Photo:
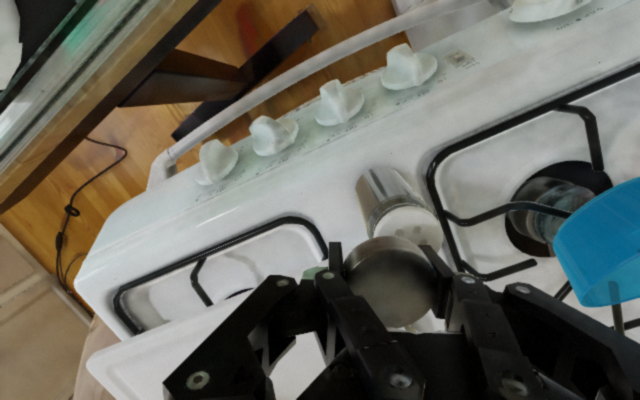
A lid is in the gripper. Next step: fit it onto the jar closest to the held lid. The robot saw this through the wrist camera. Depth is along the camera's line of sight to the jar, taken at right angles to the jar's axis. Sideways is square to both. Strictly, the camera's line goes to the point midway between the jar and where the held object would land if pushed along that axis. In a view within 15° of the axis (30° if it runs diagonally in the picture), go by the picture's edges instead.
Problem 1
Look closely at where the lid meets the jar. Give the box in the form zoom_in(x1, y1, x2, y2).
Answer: zoom_in(280, 140, 490, 350)
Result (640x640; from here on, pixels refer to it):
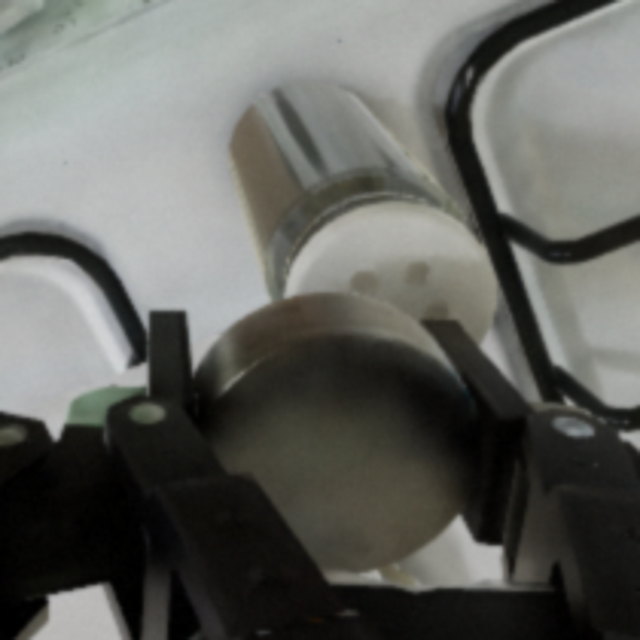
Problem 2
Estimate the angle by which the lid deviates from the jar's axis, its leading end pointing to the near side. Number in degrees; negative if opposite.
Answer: -1.3
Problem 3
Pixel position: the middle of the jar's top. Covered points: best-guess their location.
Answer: (393, 309)
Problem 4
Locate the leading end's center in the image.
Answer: (318, 410)
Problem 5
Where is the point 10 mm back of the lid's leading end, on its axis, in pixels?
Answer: (331, 447)
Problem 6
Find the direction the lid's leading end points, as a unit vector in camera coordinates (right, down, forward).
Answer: [0.01, -0.33, 0.95]
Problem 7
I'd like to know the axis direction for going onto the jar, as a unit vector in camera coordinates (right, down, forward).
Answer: [0.01, -0.35, 0.94]
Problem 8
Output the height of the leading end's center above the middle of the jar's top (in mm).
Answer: 25
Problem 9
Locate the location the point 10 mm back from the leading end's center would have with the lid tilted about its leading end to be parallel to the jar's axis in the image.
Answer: (331, 448)
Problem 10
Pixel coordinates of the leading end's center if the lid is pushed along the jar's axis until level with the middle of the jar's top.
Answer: (292, 332)
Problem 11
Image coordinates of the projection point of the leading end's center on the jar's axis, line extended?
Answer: (436, 384)
